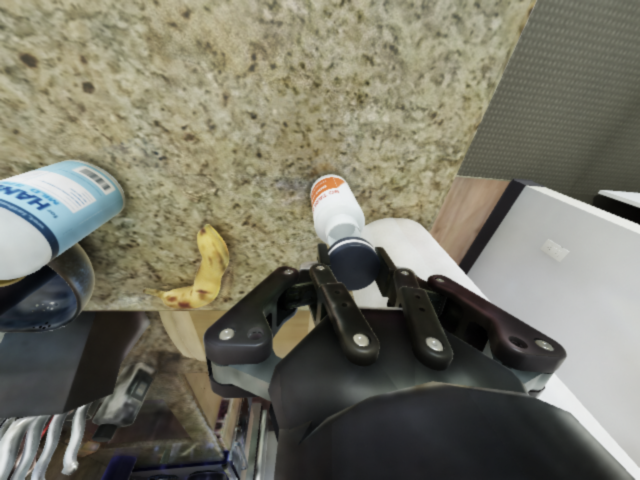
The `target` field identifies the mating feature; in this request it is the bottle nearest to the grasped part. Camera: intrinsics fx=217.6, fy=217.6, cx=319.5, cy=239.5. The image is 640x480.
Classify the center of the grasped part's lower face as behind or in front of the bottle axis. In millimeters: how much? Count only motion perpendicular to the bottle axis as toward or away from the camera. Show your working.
Leading end at [350, 259], bottle at [344, 237]
Gap along the axis ≈ 33.2 mm
Pushed straight on, it lands at [343, 235]
Its miss has a component of 1.9 px toward the viewer
Scale that way ≈ 0.9 px/mm
Offset = 1.9 / 0.9 = 2.1 mm
Answer: 2.1 mm in front
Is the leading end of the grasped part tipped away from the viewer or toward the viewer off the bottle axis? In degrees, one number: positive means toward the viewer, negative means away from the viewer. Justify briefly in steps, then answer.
If it were straight, the grasped part would be seen about 42° from end-on
It's seen about 32° from end-on
Its back end leans 42 - 32 = 10° toward the viewer, so its leading end points away from the viewer
Answer: -10
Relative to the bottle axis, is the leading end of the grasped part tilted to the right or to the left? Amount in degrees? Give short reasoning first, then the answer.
Leading end at [350, 259]
10 mm back along its center line: [352, 266]
If it were straight, that would be at [353, 268]
The difference has a component of 0.2 px to the left
At about 1.36 px/mm, that's 0.2 / 1.36 = 0.1 mm
Its back end leans asin(0.1 / 10) = 1° that way, so its leading end points to the right
Answer: 1 degree right
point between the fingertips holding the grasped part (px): [349, 256]
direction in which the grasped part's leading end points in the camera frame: [-0.02, -0.44, 0.90]
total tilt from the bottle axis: 10 degrees
